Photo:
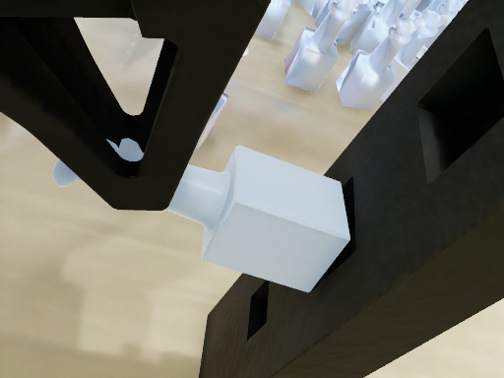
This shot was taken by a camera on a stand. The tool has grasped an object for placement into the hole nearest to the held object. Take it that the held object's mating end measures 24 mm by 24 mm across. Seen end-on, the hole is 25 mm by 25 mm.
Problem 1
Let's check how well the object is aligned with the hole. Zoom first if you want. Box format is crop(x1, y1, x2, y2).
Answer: crop(90, 108, 360, 378)
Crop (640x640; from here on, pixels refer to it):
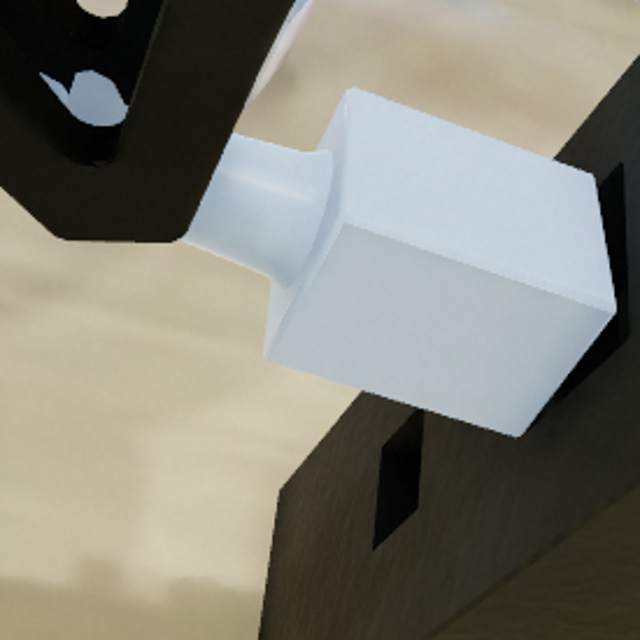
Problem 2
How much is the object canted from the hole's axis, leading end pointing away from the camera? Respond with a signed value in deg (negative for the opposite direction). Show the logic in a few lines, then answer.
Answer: If it were straight, the object would be seen about 67° from end-on
It's seen about 67° from end-on
Its back end leans 67 - 67 = 0°
Final answer: 0
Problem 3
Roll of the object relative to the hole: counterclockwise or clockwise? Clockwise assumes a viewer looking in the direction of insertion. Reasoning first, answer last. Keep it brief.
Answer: Across its leading end, its midline runs from (513, 368) to (608, 237)
Matched to the hole, that would run from (513, 351) to (609, 255)
So it's rolled about 13° counterclockwise
Final answer: counterclockwise
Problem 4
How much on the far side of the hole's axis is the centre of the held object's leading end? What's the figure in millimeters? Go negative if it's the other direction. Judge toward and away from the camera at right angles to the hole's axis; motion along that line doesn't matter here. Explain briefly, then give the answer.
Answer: Leading end at (558, 305), hole at (573, 297)
Gap along the axis ≈ 0.9 mm
Pushed straight in, it lands at (565, 307)
Its miss has a component of 5.0 px farther from the camera
Scale that way ≈ 3.32 px/mm
Offset = 5.0 / 3.32 = 1.5 mm
Final answer: 1.5
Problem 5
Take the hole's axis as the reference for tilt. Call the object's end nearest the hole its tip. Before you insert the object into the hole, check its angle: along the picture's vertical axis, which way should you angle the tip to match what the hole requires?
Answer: Up
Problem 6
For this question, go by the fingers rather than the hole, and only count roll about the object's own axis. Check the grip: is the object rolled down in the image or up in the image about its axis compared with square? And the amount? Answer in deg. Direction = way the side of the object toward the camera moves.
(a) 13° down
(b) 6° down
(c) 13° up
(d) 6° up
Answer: d
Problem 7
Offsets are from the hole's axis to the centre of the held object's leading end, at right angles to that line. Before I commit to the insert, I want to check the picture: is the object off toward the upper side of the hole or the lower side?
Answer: It's off toward the lower side in the picture.
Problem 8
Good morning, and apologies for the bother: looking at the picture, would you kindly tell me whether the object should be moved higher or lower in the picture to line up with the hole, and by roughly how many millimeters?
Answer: Higher, by 1.4 mm
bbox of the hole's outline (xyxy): [524, 158, 630, 434]
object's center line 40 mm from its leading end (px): (247, 201)
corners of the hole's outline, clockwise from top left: (623, 158), (630, 338), (524, 434), (527, 265)
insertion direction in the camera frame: [0.92, 0.29, 0.25]
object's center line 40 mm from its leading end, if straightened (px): (245, 210)
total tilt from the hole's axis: 2°
